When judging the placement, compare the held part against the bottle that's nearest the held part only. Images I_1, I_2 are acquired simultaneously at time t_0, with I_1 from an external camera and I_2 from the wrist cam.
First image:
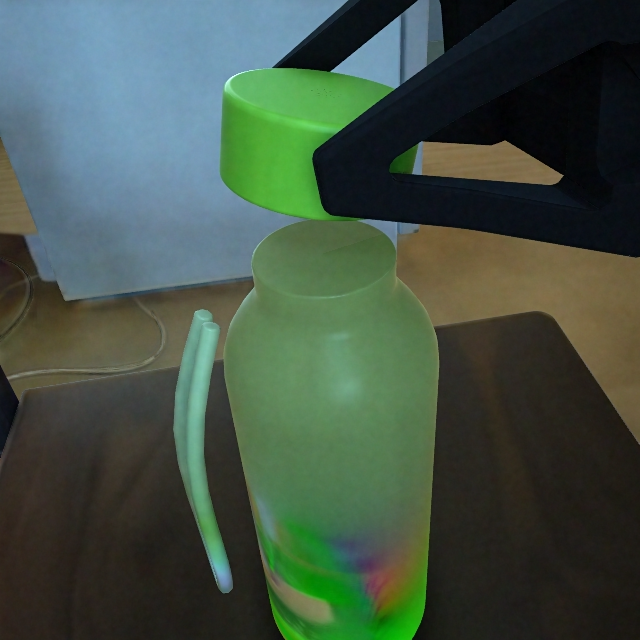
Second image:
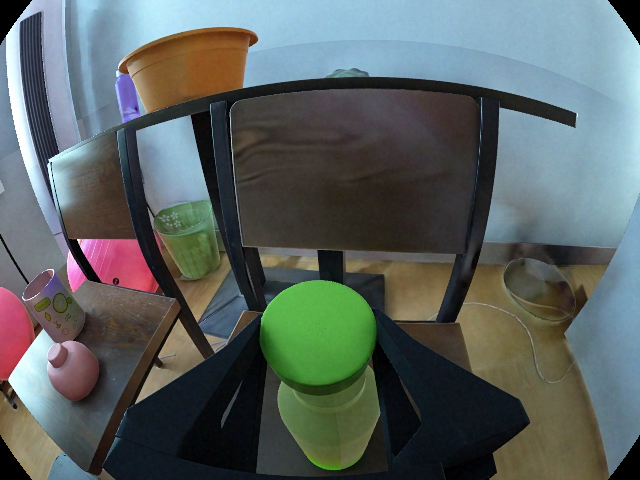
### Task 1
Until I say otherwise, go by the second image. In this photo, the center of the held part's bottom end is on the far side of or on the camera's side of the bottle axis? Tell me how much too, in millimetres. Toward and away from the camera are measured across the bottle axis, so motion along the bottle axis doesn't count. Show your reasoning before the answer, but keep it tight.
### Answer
The second image: lower end at (319, 346), bottle at (327, 372)
The first image: lower end at (314, 180), bottle at (323, 253)
Let g be the gap along the axis, d the offset away from the second image's camera, and s the offset to the right in the second image
s ≈ -2.4 mm
In the second image it looks 12.7 mm out along the axis: 0.45 g + 0.89 d + 0.02 s = 12.7
In the first image it looks 18.6 mm out along the axis: 0.84 g - 0.19 d + 0.51 s = 18.6
Solving: g = 24.1 mm, d = 2.1 mm
Answer: 2.1 mm to the far side
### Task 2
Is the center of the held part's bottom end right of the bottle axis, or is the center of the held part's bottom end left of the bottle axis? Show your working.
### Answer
Lower end at (319, 346), bottle at (327, 372)
Gap along the axis ≈ 24.1 mm
Pushed straight on, it lands at (322, 369)
Its miss has a component of 4.5 px left
Scale that way ≈ 1.86 px/mm
Offset = 4.5 / 1.86 = 2.4 mm
Answer: Left
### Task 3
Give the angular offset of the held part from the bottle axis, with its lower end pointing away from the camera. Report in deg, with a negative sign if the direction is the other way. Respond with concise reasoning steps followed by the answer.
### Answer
If it were straight, the held part would be seen about 33° from end-on
It's seen about 21° from end-on
Its tail end leans 33 - 21 = 12° towards the camera, so its lower end points away from the camera
Answer: +12
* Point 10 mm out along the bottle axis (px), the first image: (321, 222)
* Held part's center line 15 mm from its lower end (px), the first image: (321, 122)
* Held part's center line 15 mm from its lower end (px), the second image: (318, 334)
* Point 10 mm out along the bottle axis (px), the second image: (326, 363)
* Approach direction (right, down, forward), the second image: [0.07, 0.83, 0.55]
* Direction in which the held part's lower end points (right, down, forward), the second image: [0.04, 0.70, 0.71]
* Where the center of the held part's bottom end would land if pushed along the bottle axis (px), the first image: (319, 259)
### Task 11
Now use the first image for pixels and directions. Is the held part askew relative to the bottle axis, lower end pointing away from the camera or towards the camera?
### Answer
Towards
